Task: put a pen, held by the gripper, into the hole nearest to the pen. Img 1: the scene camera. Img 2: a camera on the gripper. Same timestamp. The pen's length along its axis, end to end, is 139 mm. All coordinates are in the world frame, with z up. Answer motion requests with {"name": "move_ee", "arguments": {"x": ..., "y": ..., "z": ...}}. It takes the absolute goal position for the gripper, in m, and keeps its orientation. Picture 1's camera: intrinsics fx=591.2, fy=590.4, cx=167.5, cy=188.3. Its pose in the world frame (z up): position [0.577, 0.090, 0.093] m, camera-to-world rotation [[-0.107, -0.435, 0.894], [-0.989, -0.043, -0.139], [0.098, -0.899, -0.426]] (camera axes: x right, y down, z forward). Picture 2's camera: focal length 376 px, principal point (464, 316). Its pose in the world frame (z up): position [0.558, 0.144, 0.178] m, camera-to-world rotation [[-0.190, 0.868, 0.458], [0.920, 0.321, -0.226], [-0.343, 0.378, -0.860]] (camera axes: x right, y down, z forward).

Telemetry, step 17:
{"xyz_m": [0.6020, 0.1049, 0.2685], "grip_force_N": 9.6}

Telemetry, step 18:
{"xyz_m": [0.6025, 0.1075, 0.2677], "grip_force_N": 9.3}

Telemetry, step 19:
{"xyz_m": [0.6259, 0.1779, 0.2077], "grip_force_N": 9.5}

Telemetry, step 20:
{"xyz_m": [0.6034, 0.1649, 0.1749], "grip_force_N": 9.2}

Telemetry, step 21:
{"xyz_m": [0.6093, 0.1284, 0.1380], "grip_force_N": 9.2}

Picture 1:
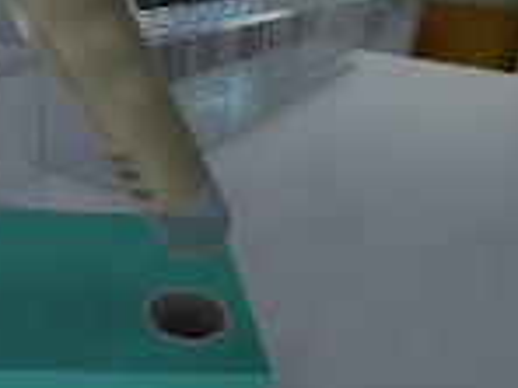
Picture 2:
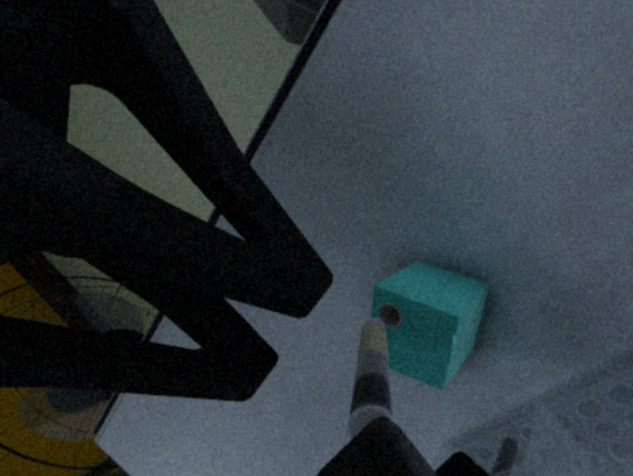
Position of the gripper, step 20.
[0.6034, 0.1649, 0.1749]

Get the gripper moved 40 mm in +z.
{"name": "move_ee", "arguments": {"x": 0.6093, "y": 0.1284, "z": 0.1780}}
